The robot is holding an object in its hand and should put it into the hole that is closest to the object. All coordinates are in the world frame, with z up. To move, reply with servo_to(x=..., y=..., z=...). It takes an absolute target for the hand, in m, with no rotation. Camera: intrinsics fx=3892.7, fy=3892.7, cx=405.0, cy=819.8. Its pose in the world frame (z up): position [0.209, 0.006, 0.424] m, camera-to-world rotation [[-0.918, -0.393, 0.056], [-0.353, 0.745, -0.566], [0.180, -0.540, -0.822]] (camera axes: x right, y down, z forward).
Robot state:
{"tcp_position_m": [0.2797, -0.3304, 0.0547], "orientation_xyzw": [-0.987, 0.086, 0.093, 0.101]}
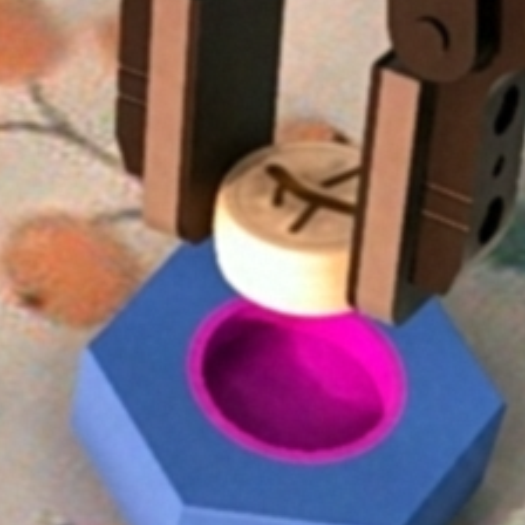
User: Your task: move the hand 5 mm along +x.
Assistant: servo_to(x=0.2847, y=-0.3304, z=0.0547)
